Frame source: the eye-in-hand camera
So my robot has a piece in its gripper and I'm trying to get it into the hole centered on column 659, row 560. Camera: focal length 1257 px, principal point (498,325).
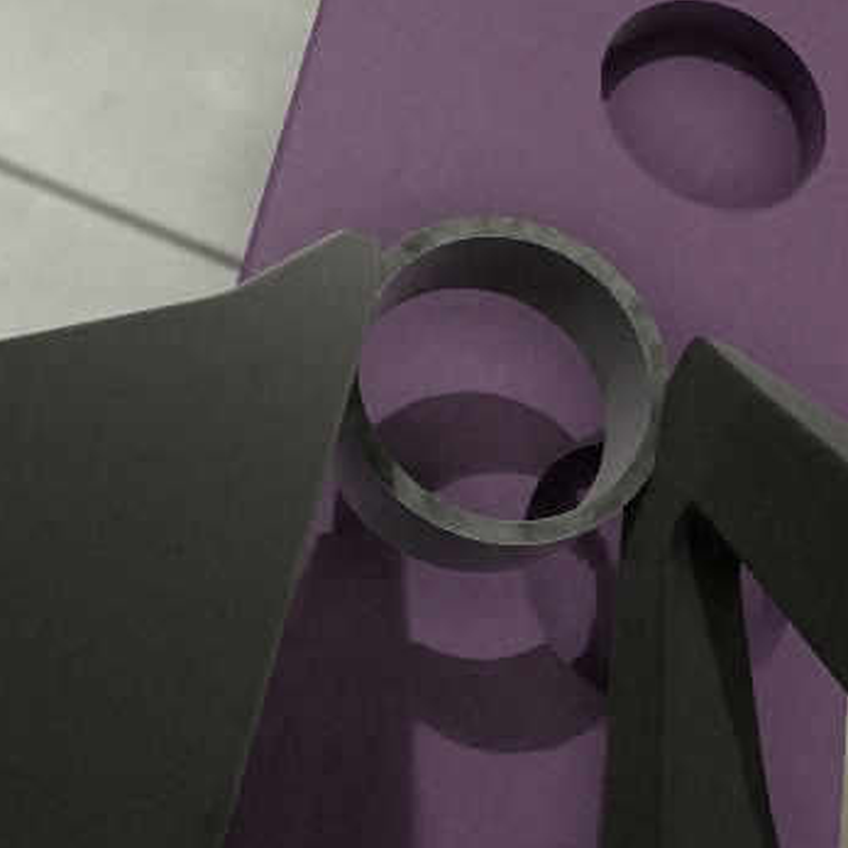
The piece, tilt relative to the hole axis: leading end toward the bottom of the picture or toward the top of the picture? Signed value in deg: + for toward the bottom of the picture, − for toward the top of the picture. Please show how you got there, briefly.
Leading end at (475,414)
10 mm back along its center line: (505,376)
If it were straight, that would be at (505,375)
The difference has a component of 0.7 px toward the bottom of the picture
At about 11.82 px/mm, that's 0.7 / 11.82 = 0.1 mm
Its rear end leans asin(0.1 / 10) = 1° that way, so its leading end points toward the top of the picture
=> -1
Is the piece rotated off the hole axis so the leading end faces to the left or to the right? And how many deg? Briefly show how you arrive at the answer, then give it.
Leading end at (475,414)
10 mm back along its center line: (505,376)
If it were straight, that would be at (505,375)
The difference has a component of 0.2 px to the left
At about 12.22 px/mm, that's 0.2 / 12.22 = 0.0 mm
Its rear end leans asin(0.0 / 10) = 0° that way
=> 0°
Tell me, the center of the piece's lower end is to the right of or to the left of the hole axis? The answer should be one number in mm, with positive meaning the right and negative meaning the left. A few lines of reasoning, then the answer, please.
Leading end at (475,414), hole at (659,560)
Gap along the axis ≈ 12.5 mm
Pushed straight in, it lands at (444,455)
Its miss has a component of 214.9 px to the left
Scale that way ≈ 9.99 px/mm
Offset = 214.9 / 9.99 = 21.5 mm
=> -21.5
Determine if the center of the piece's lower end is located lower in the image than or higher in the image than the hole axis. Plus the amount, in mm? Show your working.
Leading end at (475,414), hole at (659,560)
Gap along the axis ≈ 12.5 mm
Pushed straight in, it lands at (444,455)
Its miss has a component of 90.4 px toward the top of the picture
Scale that way ≈ 10.2 px/mm
Offset = 90.4 / 10.2 = 8.9 mm
=> 8.9 mm higher
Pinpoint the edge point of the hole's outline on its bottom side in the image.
(667,711)
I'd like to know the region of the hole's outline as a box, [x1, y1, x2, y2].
[520, 422, 792, 710]
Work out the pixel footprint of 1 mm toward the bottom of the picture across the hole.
10.3
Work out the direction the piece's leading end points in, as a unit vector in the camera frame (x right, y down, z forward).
[-0.25, 0.37, 0.89]
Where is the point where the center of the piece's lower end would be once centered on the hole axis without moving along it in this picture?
(712,530)
